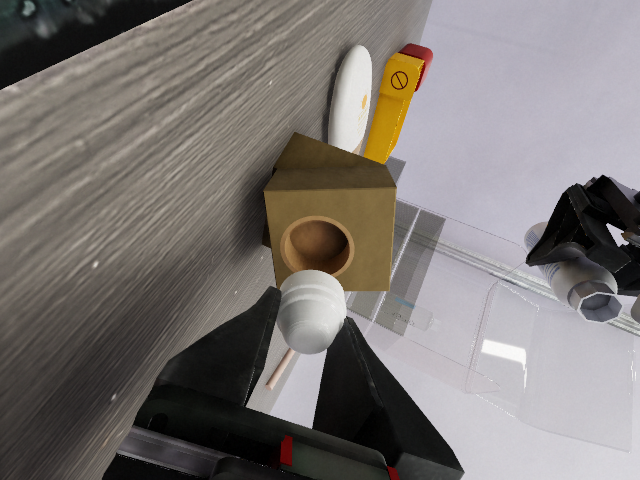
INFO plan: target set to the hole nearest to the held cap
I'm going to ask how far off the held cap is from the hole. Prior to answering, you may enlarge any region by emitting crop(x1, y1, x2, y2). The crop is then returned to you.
crop(230, 150, 440, 360)
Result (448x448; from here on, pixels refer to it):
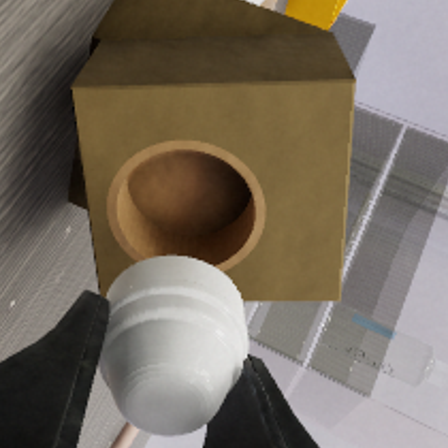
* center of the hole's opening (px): (185, 213)
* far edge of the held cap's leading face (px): (167, 363)
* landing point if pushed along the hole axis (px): (181, 257)
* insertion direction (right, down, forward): [0.06, -0.47, 0.88]
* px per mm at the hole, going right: 3.8
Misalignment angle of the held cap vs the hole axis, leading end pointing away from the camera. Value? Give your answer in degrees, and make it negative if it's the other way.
-1
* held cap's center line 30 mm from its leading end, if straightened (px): (162, 405)
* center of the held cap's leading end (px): (174, 312)
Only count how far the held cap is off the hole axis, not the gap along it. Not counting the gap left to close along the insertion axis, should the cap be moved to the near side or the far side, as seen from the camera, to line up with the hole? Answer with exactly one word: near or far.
near
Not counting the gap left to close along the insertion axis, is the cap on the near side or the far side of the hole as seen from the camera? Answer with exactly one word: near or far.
far
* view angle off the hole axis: 30°
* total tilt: 1°
